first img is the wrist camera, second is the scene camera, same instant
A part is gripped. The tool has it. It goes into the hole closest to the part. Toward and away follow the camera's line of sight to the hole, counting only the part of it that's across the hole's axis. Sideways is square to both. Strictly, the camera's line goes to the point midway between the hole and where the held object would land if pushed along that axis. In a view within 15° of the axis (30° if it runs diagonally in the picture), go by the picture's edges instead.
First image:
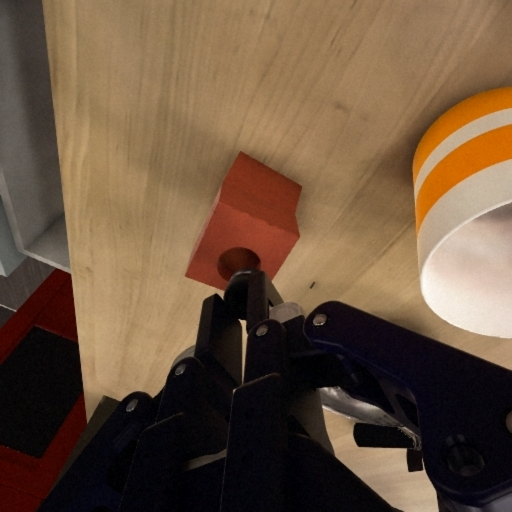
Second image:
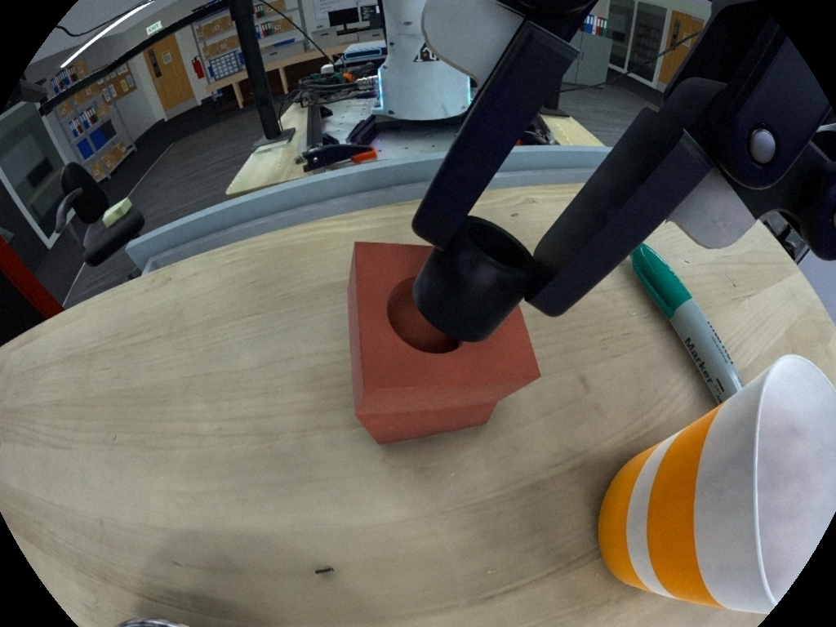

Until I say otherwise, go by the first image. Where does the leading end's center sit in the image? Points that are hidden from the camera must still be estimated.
x=249, y=286

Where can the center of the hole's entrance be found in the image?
x=239, y=266

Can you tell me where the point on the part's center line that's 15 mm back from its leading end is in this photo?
x=245, y=300

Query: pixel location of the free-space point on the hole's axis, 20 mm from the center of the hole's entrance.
x=237, y=290

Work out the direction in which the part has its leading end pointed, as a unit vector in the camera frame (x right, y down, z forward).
[0.09, -0.32, 0.94]

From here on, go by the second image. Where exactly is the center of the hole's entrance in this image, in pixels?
x=431, y=312

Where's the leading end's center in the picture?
x=455, y=304

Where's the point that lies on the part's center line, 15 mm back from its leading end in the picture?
x=492, y=252

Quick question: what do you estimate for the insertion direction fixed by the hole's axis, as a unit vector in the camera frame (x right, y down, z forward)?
[-0.26, 0.49, 0.83]

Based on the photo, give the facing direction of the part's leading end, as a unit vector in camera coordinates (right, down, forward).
[-0.40, 0.65, 0.65]

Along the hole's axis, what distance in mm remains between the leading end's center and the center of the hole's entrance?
14 mm

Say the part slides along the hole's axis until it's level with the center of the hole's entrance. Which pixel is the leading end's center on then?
x=436, y=332

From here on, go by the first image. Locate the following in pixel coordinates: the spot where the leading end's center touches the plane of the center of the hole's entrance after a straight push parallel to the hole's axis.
x=249, y=270

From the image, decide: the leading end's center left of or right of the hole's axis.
right

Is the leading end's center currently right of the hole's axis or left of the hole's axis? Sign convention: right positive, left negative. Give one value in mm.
6

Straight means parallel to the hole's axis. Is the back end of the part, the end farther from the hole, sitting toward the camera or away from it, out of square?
Toward the camera

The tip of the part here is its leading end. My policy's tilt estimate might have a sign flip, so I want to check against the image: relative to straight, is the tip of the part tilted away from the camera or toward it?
The tip is tilted away from the camera.

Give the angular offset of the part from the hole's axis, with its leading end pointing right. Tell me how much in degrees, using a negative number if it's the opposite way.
6

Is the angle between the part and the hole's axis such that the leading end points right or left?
right

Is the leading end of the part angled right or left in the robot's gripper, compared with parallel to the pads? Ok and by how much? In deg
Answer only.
right, 1°

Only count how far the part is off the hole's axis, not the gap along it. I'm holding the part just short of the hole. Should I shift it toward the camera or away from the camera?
I should shift it toward the camera.

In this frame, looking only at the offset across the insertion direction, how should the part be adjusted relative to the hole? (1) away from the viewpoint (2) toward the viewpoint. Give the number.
2
